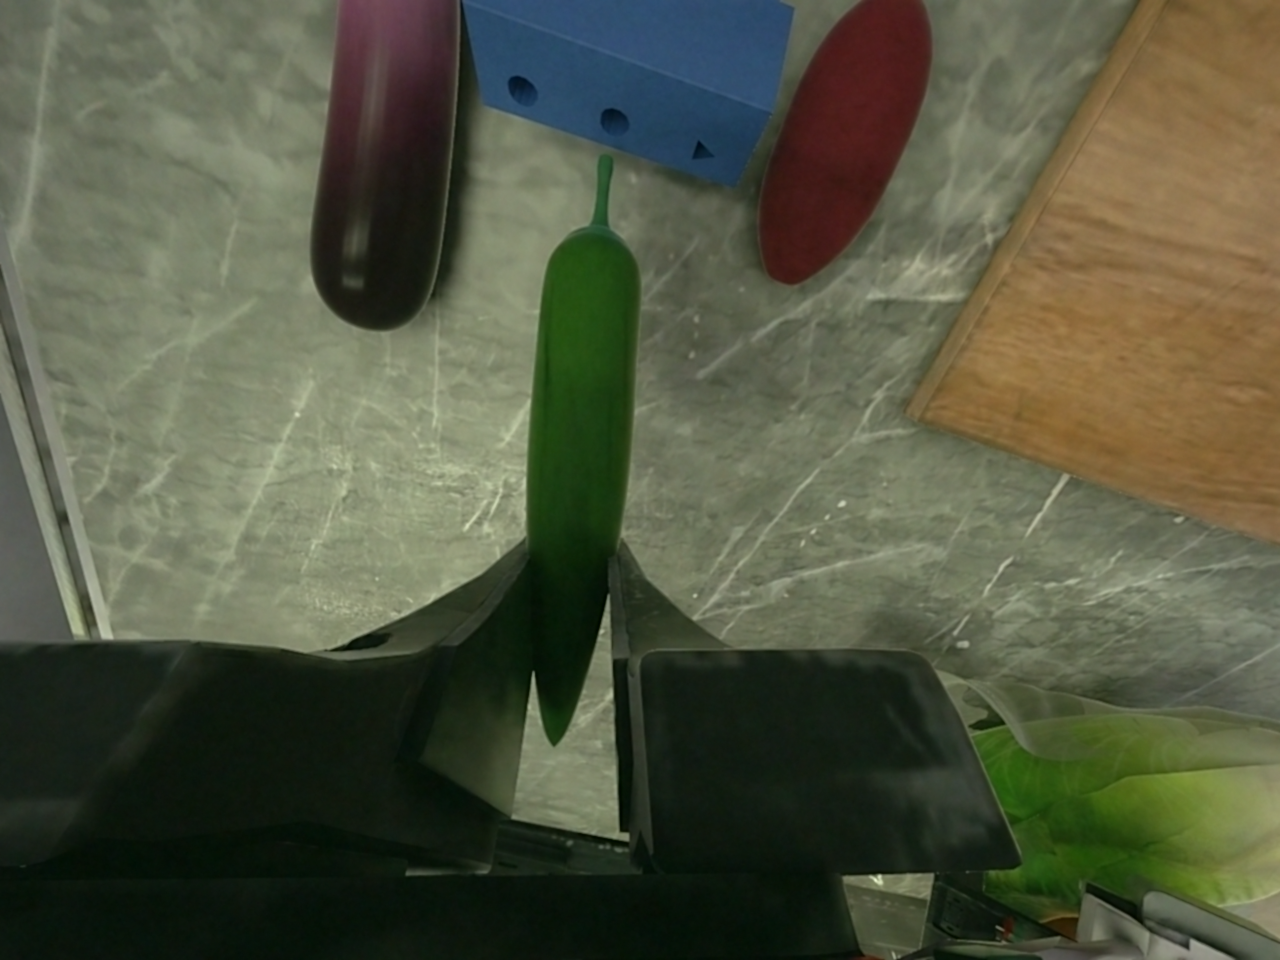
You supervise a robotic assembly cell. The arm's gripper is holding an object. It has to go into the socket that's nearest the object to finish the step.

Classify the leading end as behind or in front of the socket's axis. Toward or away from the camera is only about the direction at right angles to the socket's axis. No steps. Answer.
Behind
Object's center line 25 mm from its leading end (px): [599, 240]
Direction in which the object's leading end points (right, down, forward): [0.07, -0.99, 0.10]
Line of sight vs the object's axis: 50.4 degrees
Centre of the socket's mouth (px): [614, 122]
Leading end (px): [605, 159]
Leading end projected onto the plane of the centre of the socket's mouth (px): [612, 133]
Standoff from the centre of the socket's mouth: 8.6 mm

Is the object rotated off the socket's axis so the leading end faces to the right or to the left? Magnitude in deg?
8.8 degrees left

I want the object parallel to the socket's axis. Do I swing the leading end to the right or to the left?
Right
